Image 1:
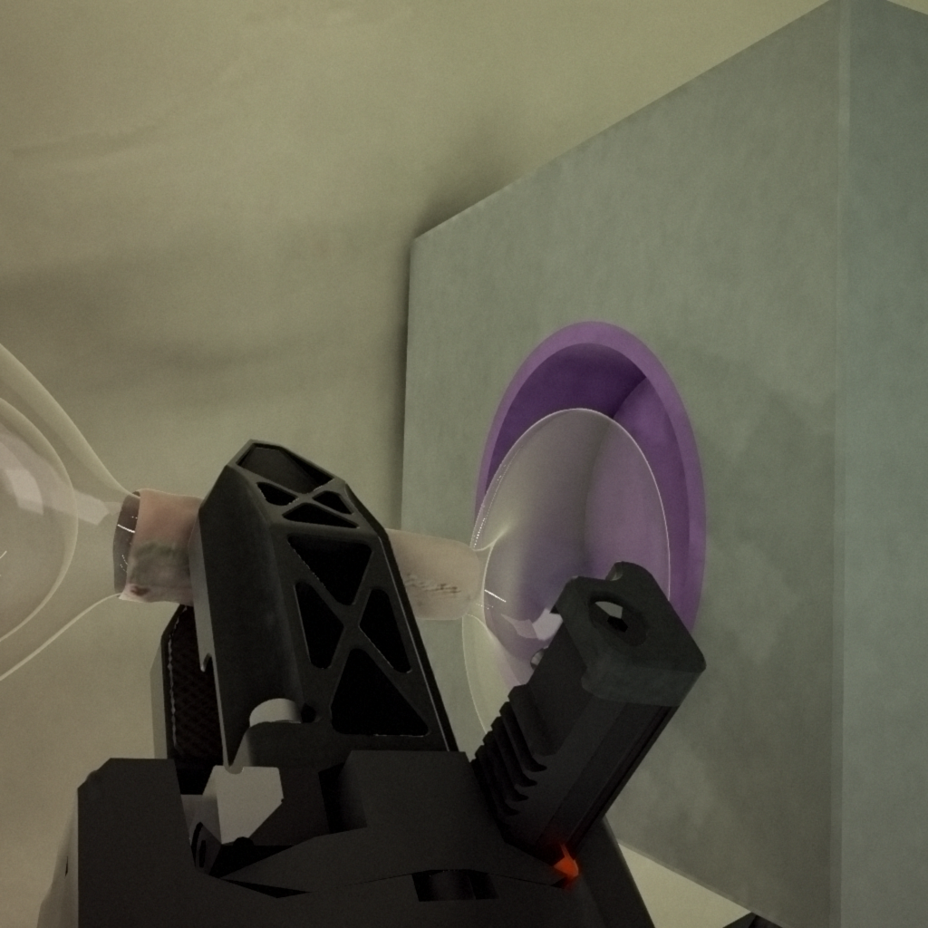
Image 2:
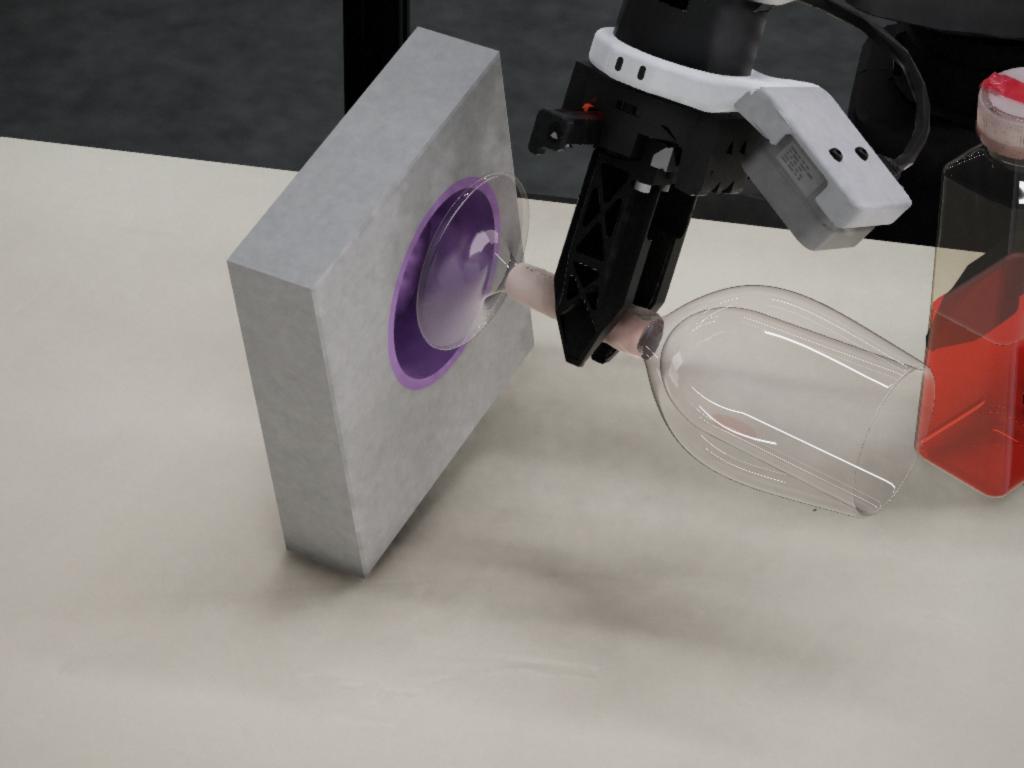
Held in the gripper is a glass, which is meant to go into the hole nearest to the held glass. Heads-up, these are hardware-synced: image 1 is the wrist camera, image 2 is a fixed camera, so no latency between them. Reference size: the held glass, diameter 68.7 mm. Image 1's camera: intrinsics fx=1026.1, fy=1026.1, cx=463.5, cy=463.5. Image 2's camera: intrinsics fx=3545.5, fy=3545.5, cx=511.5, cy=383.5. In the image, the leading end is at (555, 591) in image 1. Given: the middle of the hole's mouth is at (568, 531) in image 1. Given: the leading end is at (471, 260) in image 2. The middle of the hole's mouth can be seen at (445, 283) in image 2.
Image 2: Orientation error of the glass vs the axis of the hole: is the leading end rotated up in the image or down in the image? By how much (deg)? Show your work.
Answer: Leading end at (471, 260)
50 mm back along its center line: (585, 309)
If it were straight, that would be at (592, 300)
The difference has a component of 10.6 px down in the image
At about 2.81 px/mm, that's 10.6 / 2.81 = 3.8 mm
Its back end leans asin(3.8 / 50) = 4° that way, so its leading end points up in the image
Answer: Up, 4°
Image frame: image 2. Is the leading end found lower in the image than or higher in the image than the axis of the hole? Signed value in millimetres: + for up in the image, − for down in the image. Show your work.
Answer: Leading end at (471, 260), hole at (445, 283)
Gap along the axis ≈ 4.8 mm
Pushed straight in, it lands at (459, 256)
Its miss has a component of 30.4 px up in the image
Scale that way ≈ 2.77 px/mm
Offset = 30.4 / 2.77 = 11.0 mm
Answer: 11.0
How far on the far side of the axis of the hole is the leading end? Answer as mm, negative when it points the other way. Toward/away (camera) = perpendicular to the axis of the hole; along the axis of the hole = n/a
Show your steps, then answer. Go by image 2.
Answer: Image 2: leading end at (471, 260), hole at (445, 283)
Image 1: leading end at (555, 591), hole at (568, 531)
Let g be the gap along the axis, d the offset away from image 2's camera, and s the offset downward in image 2
s ≈ -11.0 mm
In image 2 it looks 6.1 mm out along the axis: 0.91 g + 0.41 d = 6.1
In image 1 it looks 11.3 mm across the axis (down is positive): 0.63 d - 0.78 s = 11.3
Solving: g = 4.8 mm, d = 4.3 mm
Answer: 4.3
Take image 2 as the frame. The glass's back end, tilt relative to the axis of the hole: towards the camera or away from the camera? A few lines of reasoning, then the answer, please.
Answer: If it were straight, the glass would be seen about 66° from end-on
It's seen about 63° from end-on
Its back end leans 66 - 63 = 3° towards the camera, so its leading end points away from the camera
Answer: Towards
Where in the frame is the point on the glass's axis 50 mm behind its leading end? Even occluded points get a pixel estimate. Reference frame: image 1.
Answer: (298, 563)
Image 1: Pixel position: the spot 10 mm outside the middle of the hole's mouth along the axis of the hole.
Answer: (523, 529)
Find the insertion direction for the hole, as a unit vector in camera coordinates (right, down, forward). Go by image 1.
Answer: [0.90, 0.05, 0.44]
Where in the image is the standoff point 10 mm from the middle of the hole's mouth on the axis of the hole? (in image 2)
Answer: (469, 291)
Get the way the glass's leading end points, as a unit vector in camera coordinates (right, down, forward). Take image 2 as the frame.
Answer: [-0.82, -0.37, 0.44]
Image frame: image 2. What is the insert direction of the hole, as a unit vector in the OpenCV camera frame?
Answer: [-0.87, -0.30, 0.39]
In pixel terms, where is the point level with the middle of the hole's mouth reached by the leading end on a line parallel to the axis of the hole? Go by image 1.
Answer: (577, 591)
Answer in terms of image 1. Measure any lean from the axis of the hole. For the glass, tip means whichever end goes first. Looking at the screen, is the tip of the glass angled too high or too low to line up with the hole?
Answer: Too low
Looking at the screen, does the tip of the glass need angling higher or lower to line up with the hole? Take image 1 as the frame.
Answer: Higher
